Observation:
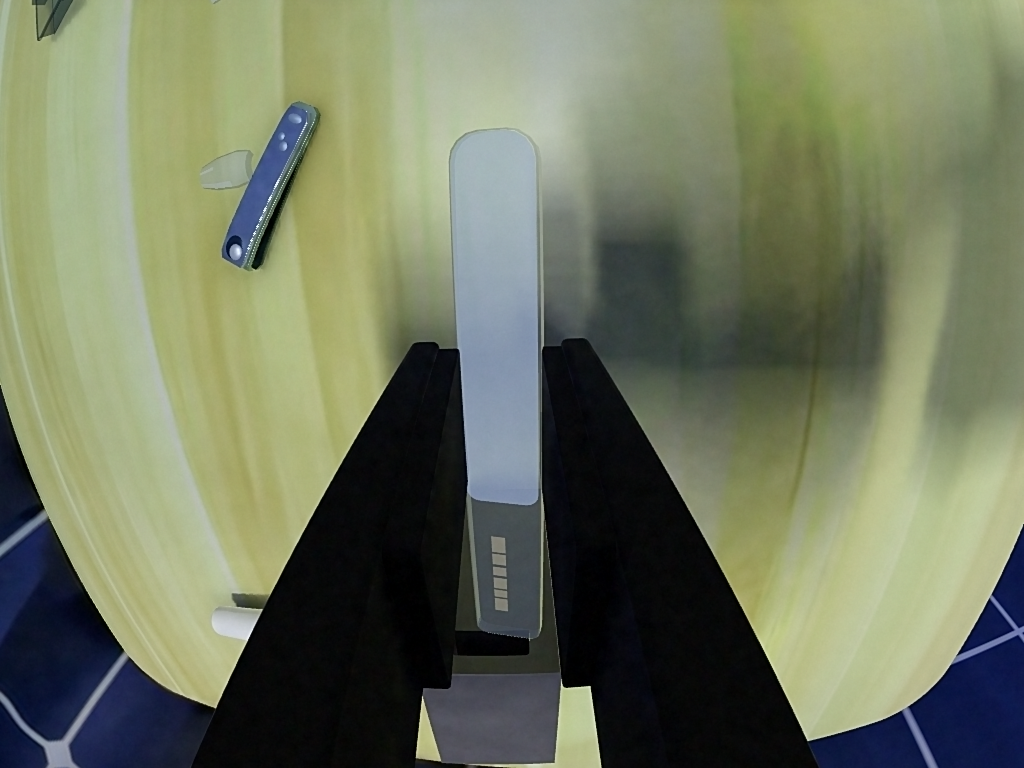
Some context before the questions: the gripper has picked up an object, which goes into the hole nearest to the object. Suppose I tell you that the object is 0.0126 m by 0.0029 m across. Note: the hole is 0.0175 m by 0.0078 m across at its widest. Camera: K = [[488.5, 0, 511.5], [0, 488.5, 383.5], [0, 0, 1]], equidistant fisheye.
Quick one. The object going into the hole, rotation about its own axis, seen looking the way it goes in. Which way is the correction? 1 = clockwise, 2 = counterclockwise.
2
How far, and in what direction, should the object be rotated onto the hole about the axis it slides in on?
13 degrees counterclockwise
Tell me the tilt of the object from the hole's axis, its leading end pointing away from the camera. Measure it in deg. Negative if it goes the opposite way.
-1
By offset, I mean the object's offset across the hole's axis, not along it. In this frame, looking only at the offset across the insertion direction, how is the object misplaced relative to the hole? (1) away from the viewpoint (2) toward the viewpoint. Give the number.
2
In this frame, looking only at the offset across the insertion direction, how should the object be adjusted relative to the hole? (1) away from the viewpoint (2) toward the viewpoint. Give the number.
1
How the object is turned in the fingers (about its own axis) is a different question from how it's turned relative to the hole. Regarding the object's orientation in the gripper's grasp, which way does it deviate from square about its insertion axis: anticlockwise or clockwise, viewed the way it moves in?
Clockwise
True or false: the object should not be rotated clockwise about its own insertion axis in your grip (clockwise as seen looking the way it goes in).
True
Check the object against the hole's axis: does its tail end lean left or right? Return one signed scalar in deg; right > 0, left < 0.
0
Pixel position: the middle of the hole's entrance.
[490, 642]
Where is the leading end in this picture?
[509, 631]
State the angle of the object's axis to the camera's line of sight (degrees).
43
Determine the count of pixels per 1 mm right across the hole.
4.4
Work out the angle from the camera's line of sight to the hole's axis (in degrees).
41
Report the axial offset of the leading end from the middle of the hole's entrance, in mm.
12.0
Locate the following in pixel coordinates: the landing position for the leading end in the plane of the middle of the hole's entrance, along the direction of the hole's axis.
[511, 666]
